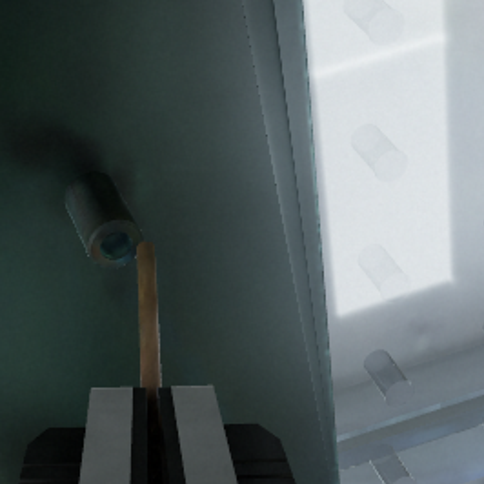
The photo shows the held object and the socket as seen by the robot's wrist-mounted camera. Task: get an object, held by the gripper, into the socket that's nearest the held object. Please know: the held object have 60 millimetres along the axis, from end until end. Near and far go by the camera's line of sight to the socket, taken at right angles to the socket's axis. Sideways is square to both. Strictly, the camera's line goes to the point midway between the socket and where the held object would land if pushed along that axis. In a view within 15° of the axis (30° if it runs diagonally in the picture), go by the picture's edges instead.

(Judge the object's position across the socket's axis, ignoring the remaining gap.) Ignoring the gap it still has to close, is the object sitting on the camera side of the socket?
No

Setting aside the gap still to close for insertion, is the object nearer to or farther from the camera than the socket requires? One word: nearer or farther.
farther

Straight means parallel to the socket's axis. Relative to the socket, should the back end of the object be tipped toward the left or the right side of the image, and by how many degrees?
Toward the right side, 16 degrees

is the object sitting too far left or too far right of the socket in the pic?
too far right

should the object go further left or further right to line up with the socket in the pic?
further left

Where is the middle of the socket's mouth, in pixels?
(116, 245)

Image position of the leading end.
(145, 246)

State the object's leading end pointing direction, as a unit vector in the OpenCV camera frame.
[-0.02, -0.62, 0.78]

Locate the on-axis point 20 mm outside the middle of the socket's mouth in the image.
(158, 331)

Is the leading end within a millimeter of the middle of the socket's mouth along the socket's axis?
Yes

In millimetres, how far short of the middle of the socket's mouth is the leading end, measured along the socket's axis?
0.7 mm

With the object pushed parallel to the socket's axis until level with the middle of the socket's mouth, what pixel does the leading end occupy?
(144, 244)

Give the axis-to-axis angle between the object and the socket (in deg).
16°
